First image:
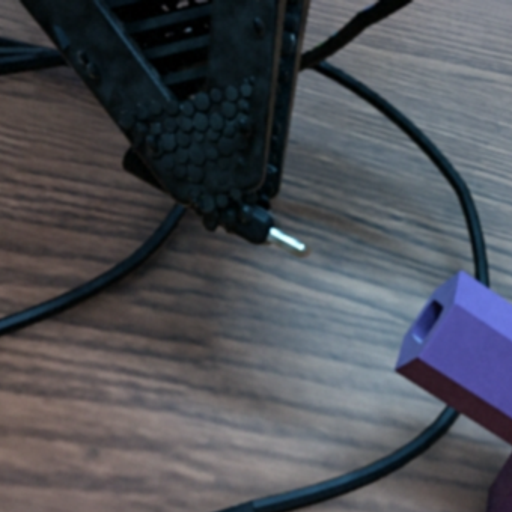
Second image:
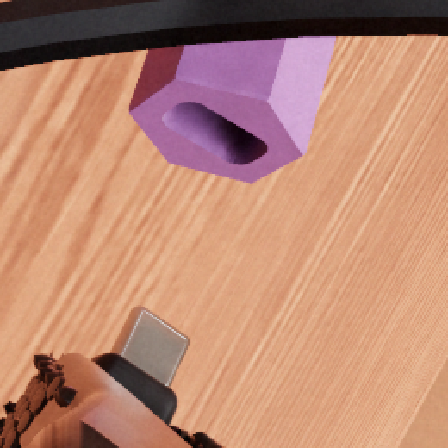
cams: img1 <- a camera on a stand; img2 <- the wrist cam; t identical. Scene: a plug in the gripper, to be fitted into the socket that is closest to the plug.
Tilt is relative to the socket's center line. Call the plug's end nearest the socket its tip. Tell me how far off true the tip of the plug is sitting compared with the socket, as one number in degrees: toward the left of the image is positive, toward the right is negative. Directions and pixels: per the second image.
-8.1°

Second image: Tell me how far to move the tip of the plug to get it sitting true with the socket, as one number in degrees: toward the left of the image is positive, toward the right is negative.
8.1°

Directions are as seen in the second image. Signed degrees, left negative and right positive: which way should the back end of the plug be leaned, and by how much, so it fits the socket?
+8.1°

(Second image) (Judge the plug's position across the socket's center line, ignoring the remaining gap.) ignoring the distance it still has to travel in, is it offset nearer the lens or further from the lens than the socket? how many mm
further from the lens, 2.1 mm
